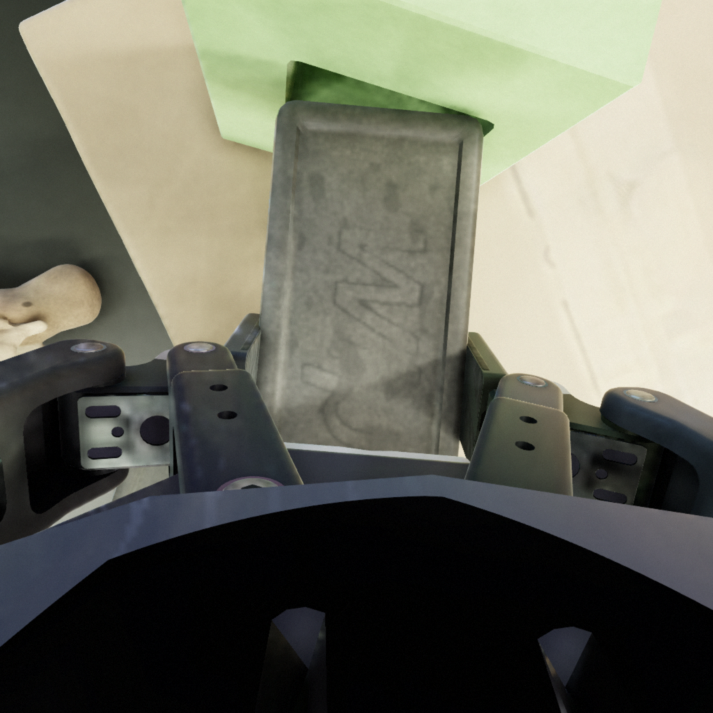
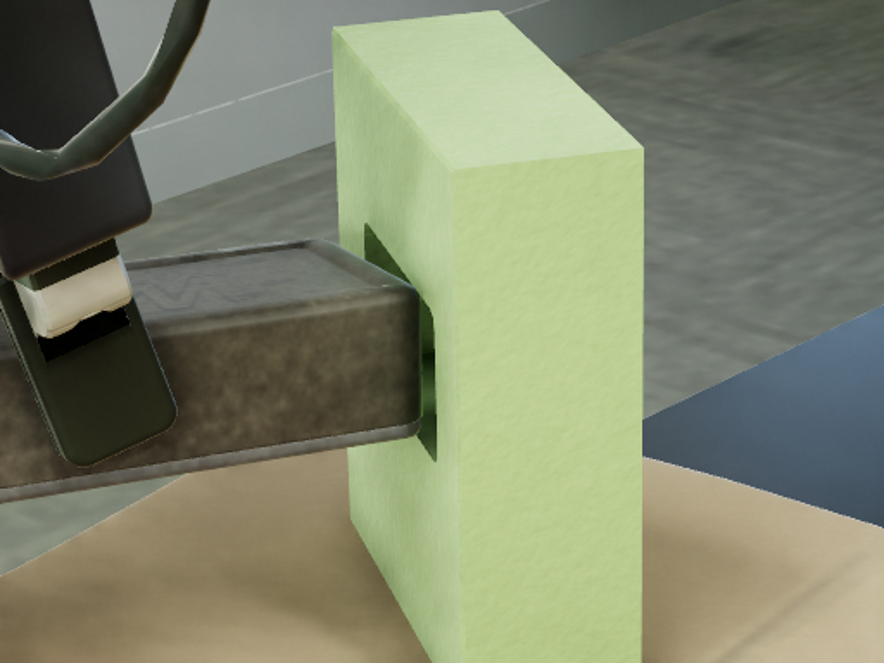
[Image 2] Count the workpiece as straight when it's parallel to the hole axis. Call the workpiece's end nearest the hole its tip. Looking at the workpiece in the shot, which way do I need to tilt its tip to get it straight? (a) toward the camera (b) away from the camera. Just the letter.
a
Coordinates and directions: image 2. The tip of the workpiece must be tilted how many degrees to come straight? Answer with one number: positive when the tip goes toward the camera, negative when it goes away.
+9°
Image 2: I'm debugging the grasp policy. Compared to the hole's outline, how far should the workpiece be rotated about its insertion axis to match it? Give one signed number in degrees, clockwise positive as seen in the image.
7°
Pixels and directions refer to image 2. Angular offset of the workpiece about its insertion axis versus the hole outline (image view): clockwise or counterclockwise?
counterclockwise
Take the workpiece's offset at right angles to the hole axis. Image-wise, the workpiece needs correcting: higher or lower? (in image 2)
Lower
